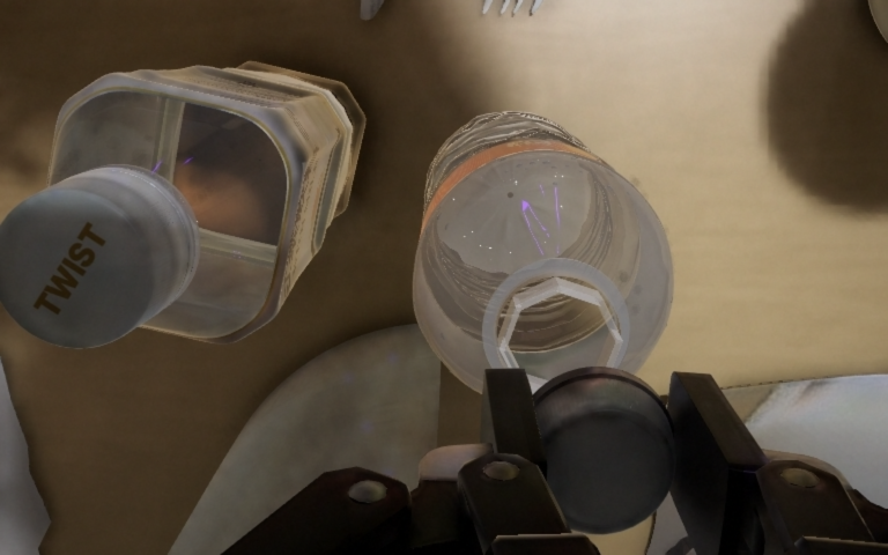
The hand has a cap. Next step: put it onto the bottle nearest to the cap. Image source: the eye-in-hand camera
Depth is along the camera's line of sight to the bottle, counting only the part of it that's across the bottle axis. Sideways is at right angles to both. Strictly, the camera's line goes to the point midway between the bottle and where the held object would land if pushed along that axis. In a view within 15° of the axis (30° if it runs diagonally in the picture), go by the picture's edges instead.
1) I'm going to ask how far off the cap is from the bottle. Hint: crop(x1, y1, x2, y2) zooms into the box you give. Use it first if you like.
crop(440, 110, 880, 550)
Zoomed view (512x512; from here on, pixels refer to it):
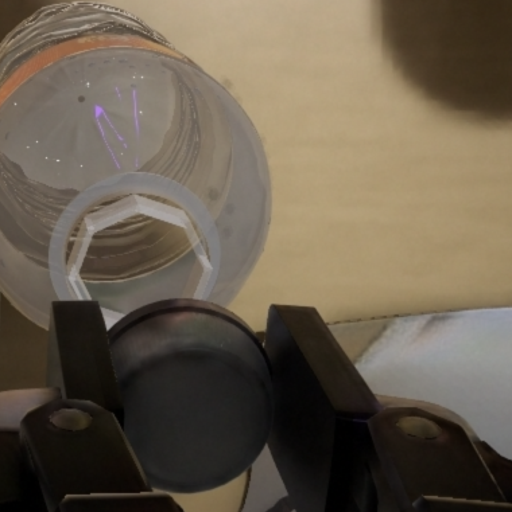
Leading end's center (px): [177, 384]
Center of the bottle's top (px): [140, 273]
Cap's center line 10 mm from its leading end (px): [188, 416]
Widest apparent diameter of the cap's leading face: 186 px
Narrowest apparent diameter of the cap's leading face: 167 px
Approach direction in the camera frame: [0.01, -0.24, 0.97]
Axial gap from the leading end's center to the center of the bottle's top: 17 mm
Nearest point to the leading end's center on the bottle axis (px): [152, 308]
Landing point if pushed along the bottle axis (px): [163, 344]

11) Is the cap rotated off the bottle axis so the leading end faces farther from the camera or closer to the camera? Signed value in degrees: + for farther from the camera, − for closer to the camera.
-4

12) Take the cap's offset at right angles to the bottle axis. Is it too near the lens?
No

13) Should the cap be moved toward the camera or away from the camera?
toward the camera
